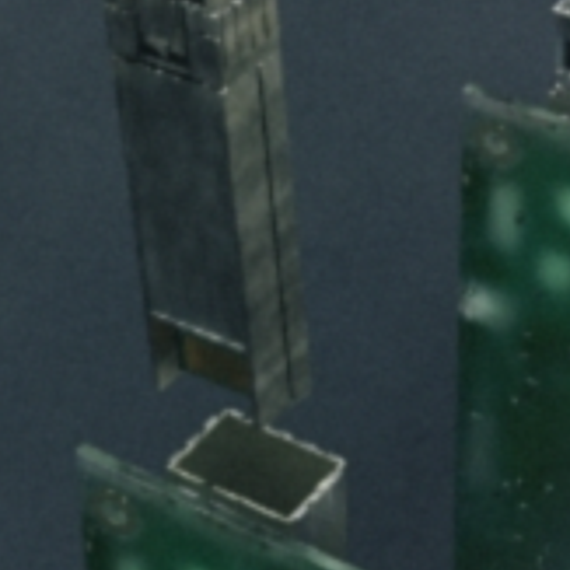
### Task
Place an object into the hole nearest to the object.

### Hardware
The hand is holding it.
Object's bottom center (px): [233, 394]
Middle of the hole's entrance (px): [256, 465]
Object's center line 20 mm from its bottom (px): [214, 227]
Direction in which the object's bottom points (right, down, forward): [0.11, 0.82, 0.56]

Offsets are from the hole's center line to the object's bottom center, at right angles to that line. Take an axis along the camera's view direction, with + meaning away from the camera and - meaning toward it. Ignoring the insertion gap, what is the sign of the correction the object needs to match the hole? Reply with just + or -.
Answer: -

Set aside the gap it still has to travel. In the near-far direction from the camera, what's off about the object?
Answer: It's too far from the camera.

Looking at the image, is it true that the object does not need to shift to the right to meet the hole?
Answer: No

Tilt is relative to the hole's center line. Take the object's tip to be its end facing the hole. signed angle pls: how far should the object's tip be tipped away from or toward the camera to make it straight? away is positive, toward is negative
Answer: +4°

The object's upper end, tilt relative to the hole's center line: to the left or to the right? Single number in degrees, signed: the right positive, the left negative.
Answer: -3

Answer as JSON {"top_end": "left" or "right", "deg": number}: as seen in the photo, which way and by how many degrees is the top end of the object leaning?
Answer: {"top_end": "left", "deg": 3}
